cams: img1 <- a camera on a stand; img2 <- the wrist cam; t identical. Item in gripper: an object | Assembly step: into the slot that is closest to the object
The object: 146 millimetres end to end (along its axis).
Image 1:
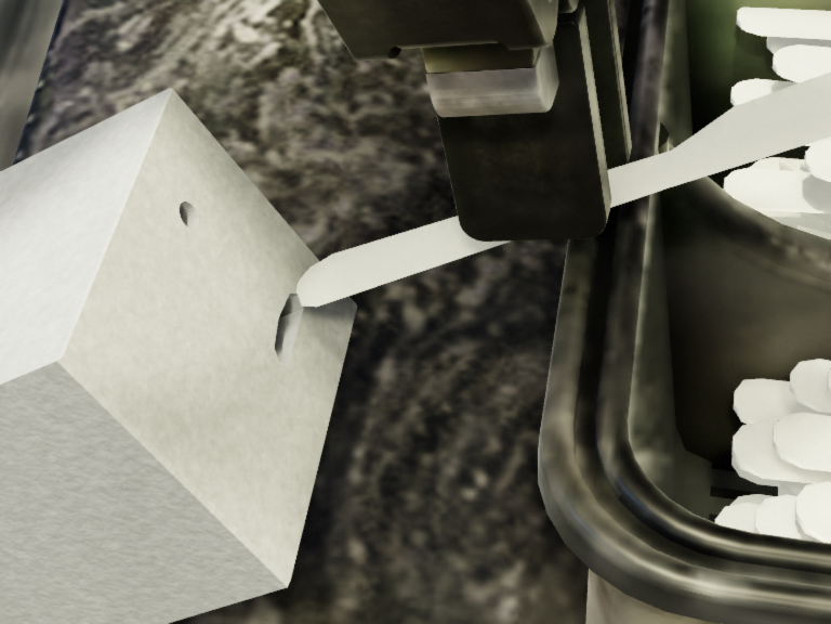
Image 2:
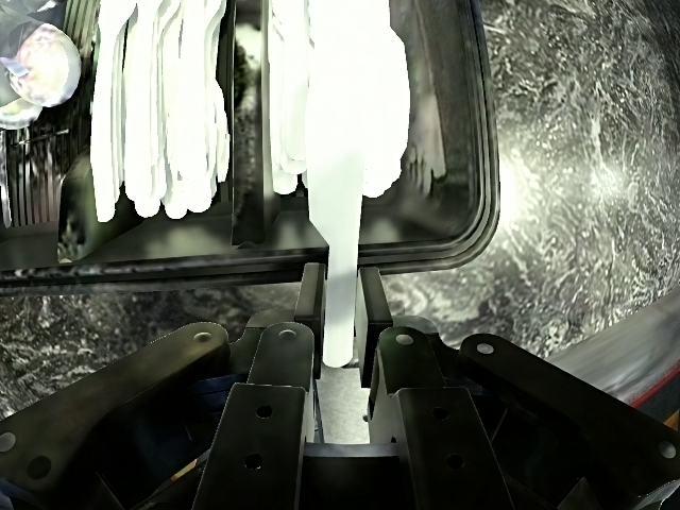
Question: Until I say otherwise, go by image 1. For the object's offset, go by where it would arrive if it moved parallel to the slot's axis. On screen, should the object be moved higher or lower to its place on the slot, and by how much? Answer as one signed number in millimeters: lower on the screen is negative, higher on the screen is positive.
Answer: -5.2 mm
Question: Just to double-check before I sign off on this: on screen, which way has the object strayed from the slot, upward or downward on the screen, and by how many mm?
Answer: Upward, 5.2 mm
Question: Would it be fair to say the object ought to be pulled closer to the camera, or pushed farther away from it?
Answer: pulled
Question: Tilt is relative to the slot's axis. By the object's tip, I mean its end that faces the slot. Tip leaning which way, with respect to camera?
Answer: Toward the camera.
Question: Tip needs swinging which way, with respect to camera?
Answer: Away from the camera.
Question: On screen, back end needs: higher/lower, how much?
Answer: Higher, 3°
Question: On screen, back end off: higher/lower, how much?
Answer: Lower, 3°
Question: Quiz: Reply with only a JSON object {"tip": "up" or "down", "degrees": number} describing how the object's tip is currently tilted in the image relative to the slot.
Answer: {"tip": "up", "degrees": 3}
